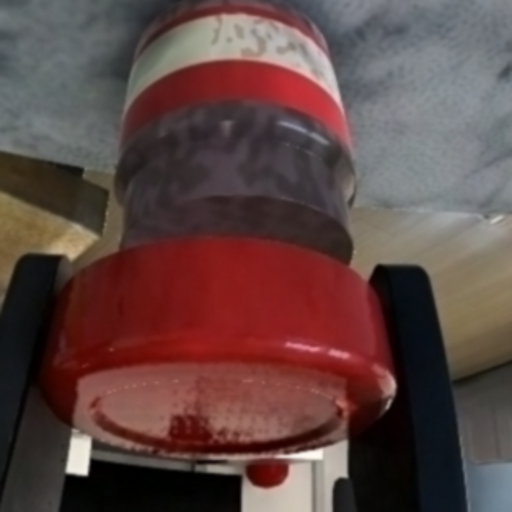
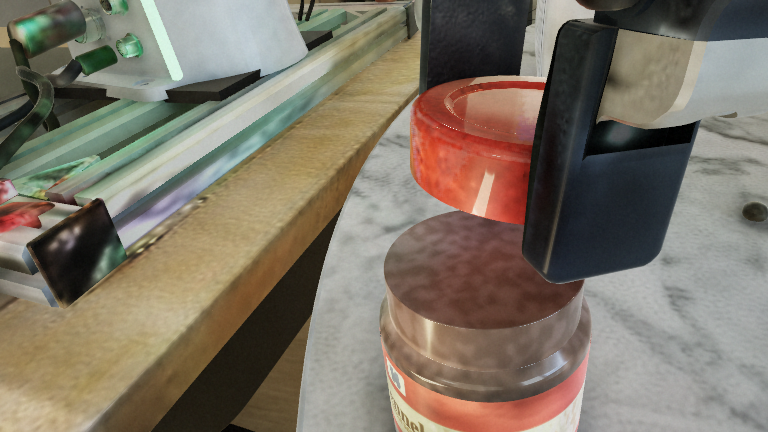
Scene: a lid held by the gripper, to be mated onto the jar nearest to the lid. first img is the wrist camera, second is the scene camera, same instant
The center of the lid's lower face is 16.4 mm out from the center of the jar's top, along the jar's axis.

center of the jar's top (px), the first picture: (236, 263)
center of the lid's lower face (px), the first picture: (218, 334)
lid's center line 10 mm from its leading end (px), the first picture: (216, 403)
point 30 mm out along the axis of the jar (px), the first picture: (234, 443)
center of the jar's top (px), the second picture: (480, 259)
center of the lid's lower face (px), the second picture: (522, 169)
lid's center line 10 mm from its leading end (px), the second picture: (529, 119)
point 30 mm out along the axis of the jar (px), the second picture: (478, 119)
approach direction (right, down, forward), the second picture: [0.11, 0.85, 0.52]
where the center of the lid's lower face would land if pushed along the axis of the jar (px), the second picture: (520, 238)
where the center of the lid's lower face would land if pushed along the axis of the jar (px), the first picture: (220, 230)
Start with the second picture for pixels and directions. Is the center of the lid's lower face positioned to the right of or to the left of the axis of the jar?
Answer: right
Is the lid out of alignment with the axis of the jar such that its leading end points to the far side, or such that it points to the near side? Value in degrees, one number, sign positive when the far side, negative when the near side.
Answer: -3
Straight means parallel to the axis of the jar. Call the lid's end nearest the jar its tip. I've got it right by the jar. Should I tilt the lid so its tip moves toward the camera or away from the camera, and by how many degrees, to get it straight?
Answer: Tip away from the camera, 3°
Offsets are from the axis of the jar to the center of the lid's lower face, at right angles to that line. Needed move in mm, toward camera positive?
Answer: 7.6 mm
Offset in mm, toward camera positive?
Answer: -7.6 mm
